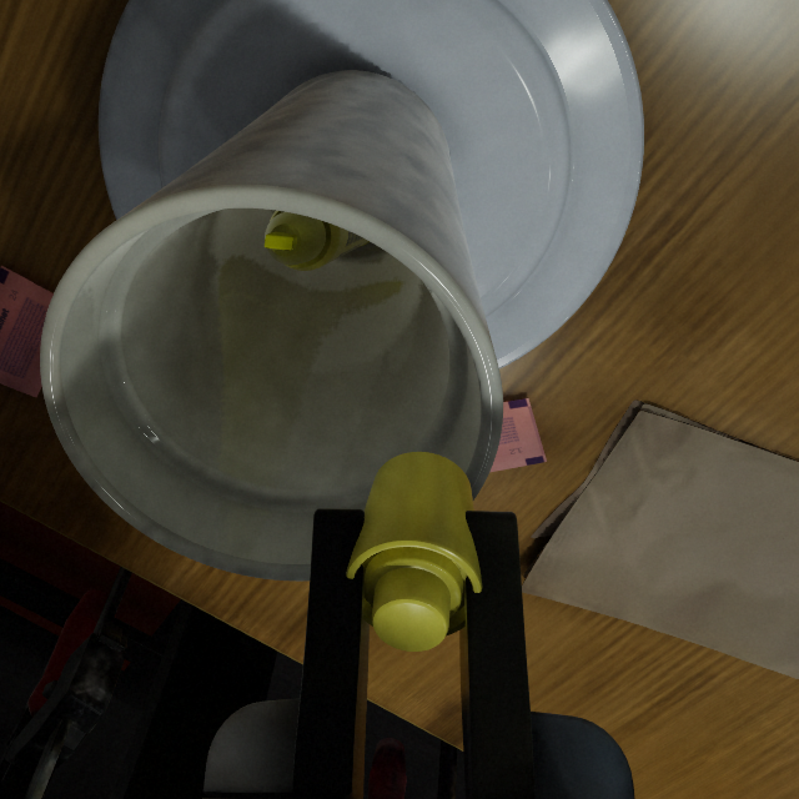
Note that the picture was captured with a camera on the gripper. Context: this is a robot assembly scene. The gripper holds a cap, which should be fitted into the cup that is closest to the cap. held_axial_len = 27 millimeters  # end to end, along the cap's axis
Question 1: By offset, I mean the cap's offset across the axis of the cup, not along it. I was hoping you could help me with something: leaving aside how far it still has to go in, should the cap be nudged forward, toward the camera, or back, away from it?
back

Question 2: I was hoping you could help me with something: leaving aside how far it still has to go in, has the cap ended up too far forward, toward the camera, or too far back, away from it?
forward

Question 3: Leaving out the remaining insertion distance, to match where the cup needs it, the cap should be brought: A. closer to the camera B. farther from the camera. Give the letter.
B

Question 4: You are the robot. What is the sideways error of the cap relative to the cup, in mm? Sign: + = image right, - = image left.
+29.6 mm

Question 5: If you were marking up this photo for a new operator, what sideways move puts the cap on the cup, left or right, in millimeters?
Left, 29.6 mm

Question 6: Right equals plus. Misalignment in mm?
29.6 mm
